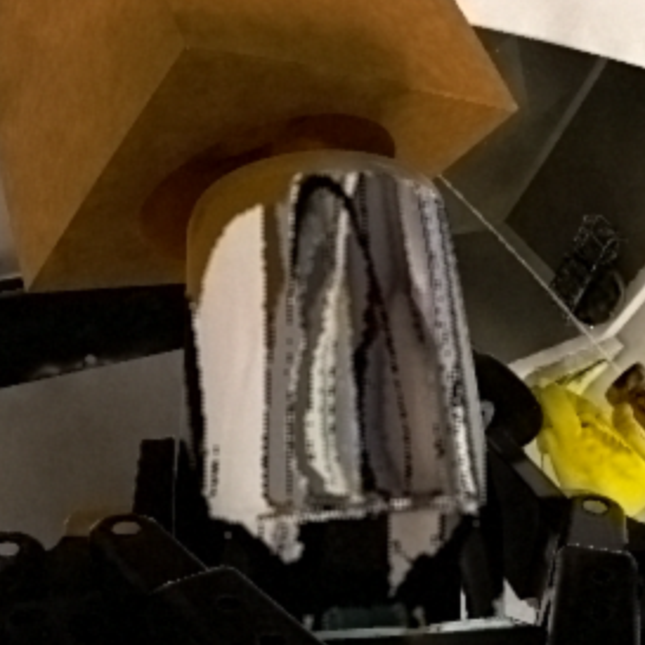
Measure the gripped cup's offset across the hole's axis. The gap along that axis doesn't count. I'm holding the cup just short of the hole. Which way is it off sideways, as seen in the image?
Right.

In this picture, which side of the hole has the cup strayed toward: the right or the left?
It has strayed toward the right.

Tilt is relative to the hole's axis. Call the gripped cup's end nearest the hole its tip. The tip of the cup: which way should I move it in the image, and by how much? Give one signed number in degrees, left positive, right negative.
15°

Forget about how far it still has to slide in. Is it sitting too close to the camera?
Yes

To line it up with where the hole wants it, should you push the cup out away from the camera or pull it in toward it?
Push out

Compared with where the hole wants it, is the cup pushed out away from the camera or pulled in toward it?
Pulled in
